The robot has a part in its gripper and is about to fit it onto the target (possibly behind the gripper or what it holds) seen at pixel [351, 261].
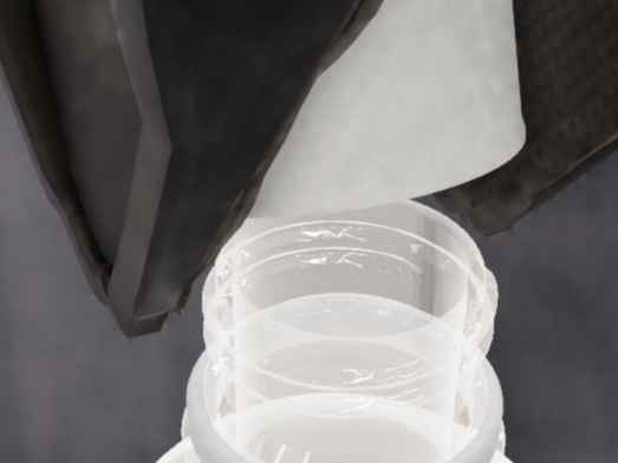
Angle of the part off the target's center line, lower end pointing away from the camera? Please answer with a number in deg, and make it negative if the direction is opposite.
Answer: -17.3

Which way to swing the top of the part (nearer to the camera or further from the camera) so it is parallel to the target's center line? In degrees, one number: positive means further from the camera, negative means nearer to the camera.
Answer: -17.3

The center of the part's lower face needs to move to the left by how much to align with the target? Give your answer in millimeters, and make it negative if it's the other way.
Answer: -2

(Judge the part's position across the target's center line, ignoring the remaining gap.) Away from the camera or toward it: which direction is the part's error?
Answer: Toward the camera.

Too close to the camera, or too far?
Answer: Too close.

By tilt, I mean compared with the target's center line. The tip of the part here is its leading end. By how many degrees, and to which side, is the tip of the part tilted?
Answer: 9.5° to the right

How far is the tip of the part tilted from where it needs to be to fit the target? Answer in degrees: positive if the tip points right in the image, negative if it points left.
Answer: +9.5°

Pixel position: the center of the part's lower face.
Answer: (334, 158)

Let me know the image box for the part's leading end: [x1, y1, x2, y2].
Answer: [144, 109, 525, 219]

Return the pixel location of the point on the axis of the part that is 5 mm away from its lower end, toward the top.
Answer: (325, 96)

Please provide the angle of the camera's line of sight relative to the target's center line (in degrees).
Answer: 54.1°

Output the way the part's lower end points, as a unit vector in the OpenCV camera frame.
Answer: [0.12, 0.88, 0.46]

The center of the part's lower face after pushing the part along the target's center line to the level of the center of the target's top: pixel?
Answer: (330, 294)
